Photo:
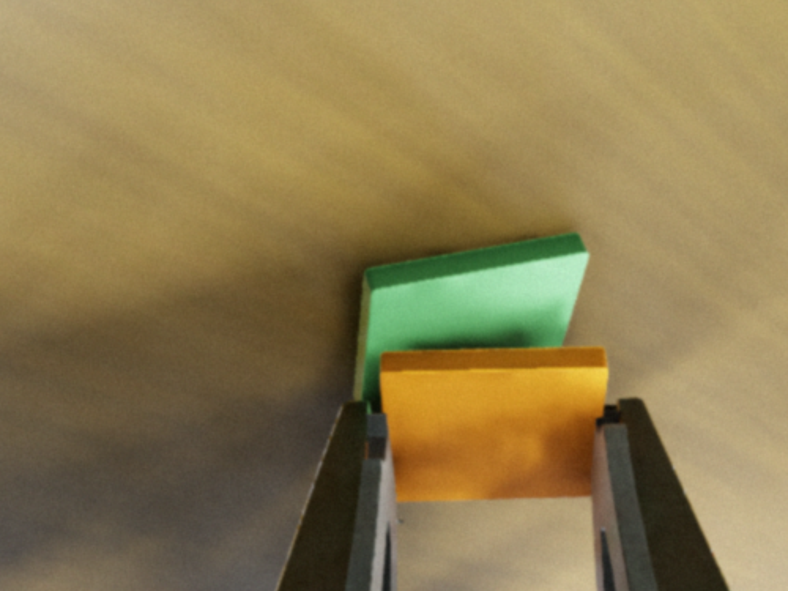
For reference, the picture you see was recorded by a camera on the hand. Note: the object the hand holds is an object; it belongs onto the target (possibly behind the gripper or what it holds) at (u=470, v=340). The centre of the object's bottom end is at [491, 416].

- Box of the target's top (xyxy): [358, 252, 592, 420]
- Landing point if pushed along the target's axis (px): [476, 377]

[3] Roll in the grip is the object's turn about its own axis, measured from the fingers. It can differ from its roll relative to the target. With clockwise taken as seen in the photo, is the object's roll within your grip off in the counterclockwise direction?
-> No

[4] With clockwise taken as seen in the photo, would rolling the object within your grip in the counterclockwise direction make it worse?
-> No

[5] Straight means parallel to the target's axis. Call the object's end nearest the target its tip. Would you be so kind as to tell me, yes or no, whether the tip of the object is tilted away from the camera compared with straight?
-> Yes

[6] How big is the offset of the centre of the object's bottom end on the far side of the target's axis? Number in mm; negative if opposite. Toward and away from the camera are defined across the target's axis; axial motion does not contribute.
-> +8

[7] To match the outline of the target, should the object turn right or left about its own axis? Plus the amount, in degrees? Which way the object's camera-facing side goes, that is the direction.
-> 6 degrees right

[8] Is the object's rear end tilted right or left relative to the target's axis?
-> Left

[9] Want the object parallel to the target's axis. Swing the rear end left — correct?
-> No

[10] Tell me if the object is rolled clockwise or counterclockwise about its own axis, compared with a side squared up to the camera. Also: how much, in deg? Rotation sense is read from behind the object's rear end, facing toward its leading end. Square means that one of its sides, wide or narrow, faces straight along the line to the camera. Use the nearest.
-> 3 degrees clockwise
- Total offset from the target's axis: 8 mm
